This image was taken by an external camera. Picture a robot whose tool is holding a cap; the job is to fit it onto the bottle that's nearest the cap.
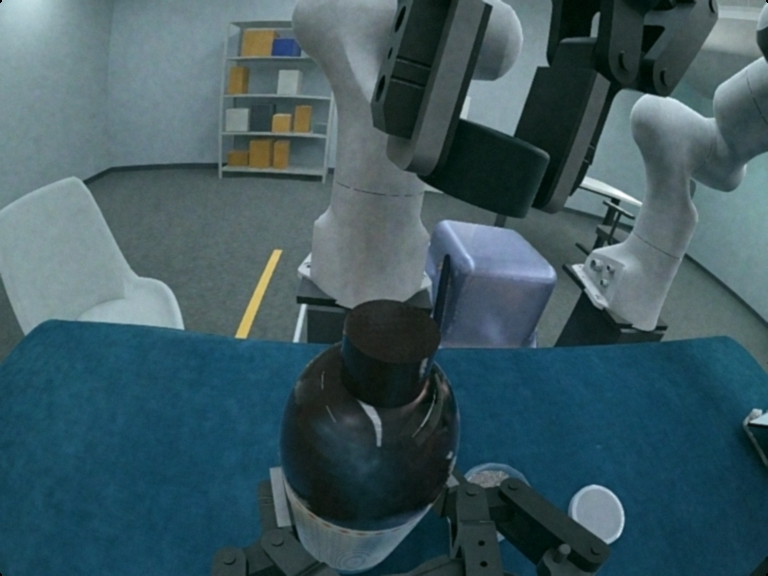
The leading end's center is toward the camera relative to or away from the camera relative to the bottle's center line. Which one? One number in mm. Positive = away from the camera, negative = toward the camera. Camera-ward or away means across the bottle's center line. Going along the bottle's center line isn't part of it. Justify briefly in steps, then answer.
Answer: Leading end at [472, 193], bottle at [393, 327]
Gap along the axis ≈ 32.7 mm
Pushed straight on, it lands at [441, 305]
Its miss has a component of 33.0 px away from the camera
Scale that way ≈ 2.21 px/mm
Offset = 33.0 / 2.21 = 14.9 mm
Answer: 14.9
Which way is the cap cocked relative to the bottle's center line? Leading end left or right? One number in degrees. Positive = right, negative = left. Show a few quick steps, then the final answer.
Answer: Leading end at [472, 193]
10 mm back along its center line: [486, 154]
If it were straight, that would be at [481, 153]
The difference has a component of 4.7 px right
At about 4.33 px/mm, that's 4.7 / 4.33 = 1.1 mm
Its rear end leans asin(1.1 / 10) = 6° that way, so its leading end points left
Answer: -6
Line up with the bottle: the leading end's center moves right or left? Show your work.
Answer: Leading end at [472, 193], bottle at [393, 327]
Gap along the axis ≈ 32.7 mm
Pushed straight on, it lands at [441, 305]
Its miss has a component of 40.8 px right
Scale that way ≈ 3.82 px/mm
Offset = 40.8 / 3.82 = 10.7 mm
Answer: left
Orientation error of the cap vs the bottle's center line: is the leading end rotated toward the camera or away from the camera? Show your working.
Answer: If it were straight, the cap would be seen about 78° from end-on
It's seen about 81° from end-on
Its rear end leans 81 - 78 = 3° away from the camera, so its leading end points toward the camera
Answer: toward
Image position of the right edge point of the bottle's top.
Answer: [441, 340]
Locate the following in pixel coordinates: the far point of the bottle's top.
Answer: [402, 301]
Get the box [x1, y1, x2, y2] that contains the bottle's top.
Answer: [343, 299, 441, 362]
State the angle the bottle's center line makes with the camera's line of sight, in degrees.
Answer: 52 degrees
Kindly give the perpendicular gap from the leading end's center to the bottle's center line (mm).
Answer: 18.4 mm
